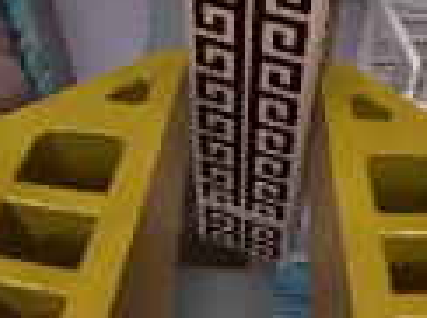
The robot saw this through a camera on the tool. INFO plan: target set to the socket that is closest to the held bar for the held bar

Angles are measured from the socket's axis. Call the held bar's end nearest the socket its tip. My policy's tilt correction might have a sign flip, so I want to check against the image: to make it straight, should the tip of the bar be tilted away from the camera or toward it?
The tip should be tilted away from the camera.

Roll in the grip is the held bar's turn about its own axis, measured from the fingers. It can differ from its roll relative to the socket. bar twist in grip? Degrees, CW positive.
+16.0°

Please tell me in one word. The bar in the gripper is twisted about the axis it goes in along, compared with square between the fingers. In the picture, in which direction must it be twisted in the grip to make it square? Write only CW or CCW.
CCW

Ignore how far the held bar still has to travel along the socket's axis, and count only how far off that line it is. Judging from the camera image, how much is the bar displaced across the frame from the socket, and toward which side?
10.5 mm toward the right

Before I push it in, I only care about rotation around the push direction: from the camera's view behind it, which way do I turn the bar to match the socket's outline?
Counterclockwise
